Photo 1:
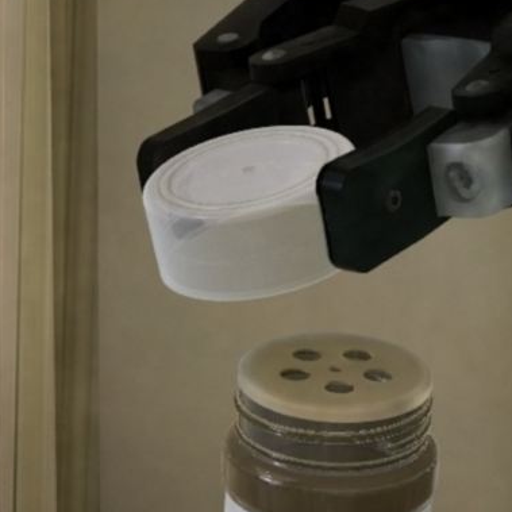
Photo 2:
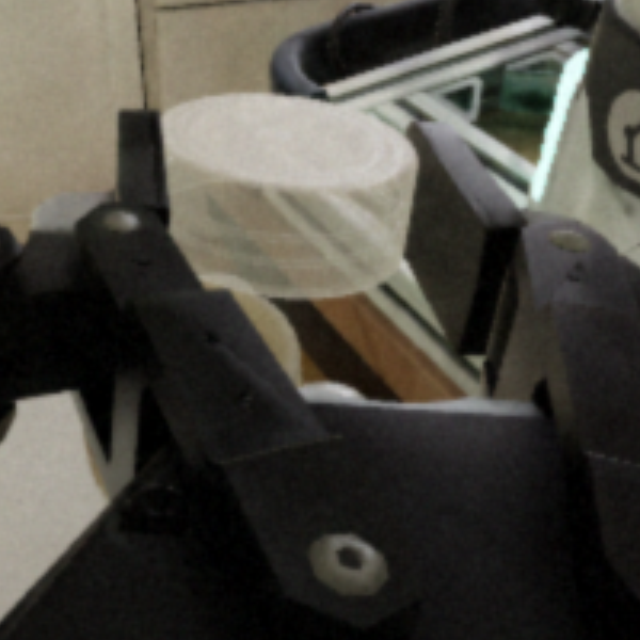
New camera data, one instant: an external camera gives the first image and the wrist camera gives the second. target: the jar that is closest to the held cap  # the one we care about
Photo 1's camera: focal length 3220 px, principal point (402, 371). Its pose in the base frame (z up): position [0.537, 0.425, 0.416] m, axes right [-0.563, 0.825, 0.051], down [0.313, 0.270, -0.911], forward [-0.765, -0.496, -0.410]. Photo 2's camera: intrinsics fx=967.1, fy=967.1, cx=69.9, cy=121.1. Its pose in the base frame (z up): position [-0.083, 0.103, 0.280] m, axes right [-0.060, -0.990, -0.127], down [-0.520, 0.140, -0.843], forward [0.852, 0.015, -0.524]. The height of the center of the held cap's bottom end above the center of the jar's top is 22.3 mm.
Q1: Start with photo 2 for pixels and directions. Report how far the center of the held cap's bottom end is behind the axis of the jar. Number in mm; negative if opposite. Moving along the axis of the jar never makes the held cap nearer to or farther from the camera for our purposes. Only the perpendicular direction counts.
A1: 5.5
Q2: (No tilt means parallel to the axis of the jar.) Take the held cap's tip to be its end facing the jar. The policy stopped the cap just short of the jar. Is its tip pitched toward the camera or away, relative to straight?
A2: Its tip is pitched toward the camera.
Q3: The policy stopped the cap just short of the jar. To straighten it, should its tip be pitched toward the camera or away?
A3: Its tip should be pitched away from the camera.
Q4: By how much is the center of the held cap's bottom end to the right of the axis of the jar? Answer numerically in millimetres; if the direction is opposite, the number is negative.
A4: 15.4
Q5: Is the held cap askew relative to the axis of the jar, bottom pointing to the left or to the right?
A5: Left
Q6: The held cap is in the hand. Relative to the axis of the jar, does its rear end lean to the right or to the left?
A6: Right
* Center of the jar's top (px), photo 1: (335, 368)
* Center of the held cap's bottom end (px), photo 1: (266, 250)
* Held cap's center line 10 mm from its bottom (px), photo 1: (256, 206)
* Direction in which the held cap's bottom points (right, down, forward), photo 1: [0.18, 0.88, 0.45]
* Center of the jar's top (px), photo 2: (190, 348)
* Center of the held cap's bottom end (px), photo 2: (271, 232)
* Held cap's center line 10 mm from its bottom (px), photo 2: (277, 179)
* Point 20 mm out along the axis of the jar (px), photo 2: (183, 265)
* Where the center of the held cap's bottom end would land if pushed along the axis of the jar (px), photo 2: (273, 325)
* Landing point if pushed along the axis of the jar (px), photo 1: (263, 351)
